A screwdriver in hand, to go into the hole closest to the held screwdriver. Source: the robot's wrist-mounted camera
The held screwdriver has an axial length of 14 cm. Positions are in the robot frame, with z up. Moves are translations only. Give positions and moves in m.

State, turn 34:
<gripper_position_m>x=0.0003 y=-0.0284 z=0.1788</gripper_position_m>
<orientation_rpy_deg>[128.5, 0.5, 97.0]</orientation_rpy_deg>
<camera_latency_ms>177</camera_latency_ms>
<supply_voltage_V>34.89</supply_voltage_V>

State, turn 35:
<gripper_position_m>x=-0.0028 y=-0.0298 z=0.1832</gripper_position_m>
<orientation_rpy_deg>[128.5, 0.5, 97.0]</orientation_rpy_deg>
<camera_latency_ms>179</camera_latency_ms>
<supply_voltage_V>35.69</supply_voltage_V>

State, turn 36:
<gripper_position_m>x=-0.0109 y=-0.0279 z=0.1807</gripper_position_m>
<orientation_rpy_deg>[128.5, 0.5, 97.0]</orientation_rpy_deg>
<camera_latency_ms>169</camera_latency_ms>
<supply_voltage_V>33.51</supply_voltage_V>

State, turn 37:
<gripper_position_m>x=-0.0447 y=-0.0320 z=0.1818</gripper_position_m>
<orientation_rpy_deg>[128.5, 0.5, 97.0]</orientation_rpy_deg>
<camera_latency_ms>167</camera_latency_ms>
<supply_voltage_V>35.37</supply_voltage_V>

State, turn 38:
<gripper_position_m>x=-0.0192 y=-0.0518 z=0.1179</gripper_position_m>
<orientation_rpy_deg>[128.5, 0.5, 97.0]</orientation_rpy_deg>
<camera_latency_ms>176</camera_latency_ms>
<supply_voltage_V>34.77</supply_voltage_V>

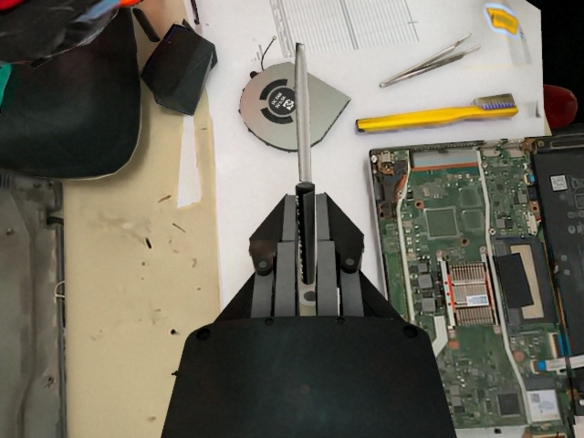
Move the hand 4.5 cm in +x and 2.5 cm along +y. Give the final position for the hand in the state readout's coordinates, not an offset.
x=0.0258 y=-0.0268 z=0.1179
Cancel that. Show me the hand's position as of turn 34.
x=0.0003 y=-0.0284 z=0.1788
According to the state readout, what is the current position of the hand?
x=-0.0192 y=-0.0518 z=0.1179
